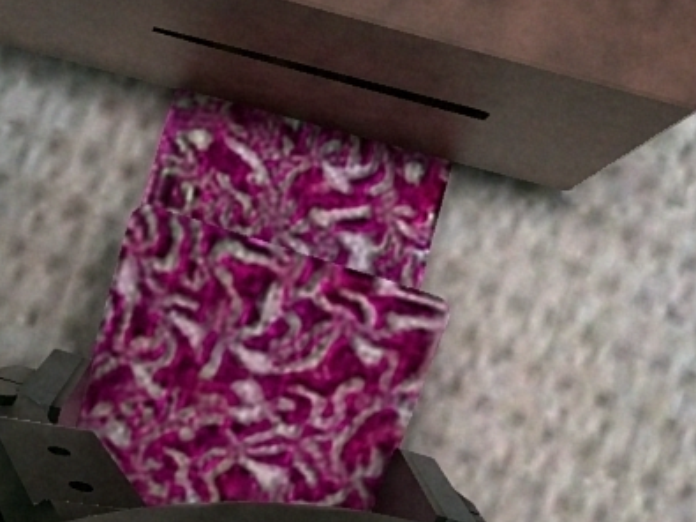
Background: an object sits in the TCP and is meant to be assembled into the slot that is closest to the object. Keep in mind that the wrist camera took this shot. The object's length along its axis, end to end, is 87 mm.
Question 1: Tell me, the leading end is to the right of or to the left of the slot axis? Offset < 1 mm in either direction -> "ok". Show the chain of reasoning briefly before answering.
Leading end at (296, 251), slot at (322, 72)
Gap along the axis ≈ 31.2 mm
Pushed straight in, it lands at (338, 76)
Its miss has a component of 16.4 px to the right
Scale that way ≈ 5.83 px/mm
Offset = 16.4 / 5.83 = 2.8 mm
=> right
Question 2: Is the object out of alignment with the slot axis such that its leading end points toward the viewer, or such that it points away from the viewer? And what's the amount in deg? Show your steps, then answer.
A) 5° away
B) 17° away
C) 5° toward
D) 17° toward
If it were straight, the object would be seen about 78° from end-on
It's seen about 95° from end-on
Its back end leans 95 - 78 = 17° away from the viewer, so its leading end points toward the viewer
=> D
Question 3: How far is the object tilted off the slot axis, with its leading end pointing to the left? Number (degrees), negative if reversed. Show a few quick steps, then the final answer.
Leading end at (296, 251)
30 mm back along its center line: (244, 414)
If it were straight, that would be at (255, 424)
The difference has a component of 13.1 px to the left
At about 5.84 px/mm, that's 13.1 / 5.84 = 2.2 mm
Its back end leans asin(2.2 / 30) = 4° that way, so its leading end points to the right
=> -4
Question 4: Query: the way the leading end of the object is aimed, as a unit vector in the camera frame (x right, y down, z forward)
[0.30, -0.93, -0.22]
